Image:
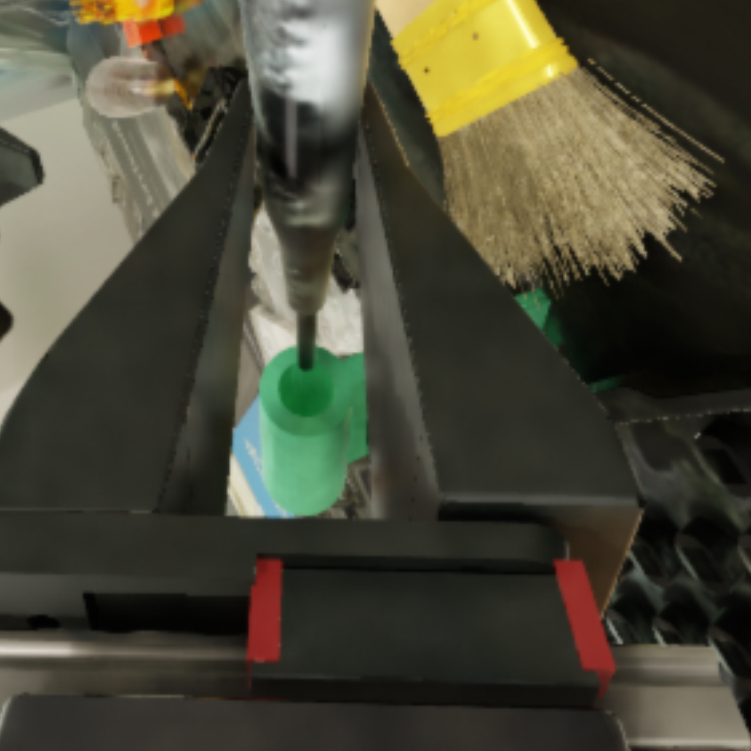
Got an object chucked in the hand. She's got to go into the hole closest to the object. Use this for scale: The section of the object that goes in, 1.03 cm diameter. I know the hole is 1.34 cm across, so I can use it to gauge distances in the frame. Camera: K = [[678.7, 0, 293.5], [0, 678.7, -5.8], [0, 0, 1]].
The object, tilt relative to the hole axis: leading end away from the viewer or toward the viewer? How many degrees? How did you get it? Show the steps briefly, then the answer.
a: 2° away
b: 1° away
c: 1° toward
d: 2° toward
If it were straight, the object would be seen about 32° from end-on
It's seen about 34° from end-on
Its rear end leans 34 - 32 = 2° away from the viewer, so its leading end points toward the viewer
Answer: d

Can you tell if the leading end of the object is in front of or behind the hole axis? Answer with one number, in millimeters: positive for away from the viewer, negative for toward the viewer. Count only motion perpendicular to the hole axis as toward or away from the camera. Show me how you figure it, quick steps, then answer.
Leading end at (306, 362), hole at (306, 387)
Gap along the axis ≈ 2.9 mm
Pushed straight in, it lands at (306, 369)
Its miss has a component of 18.6 px away from the viewer
Scale that way ≈ 4.12 px/mm
Offset = 18.6 / 4.12 = 4.5 mm
Answer: 4.5
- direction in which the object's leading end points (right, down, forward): [0.01, 0.89, 0.46]
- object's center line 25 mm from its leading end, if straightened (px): (307, 295)
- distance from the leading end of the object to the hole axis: 4.5 mm
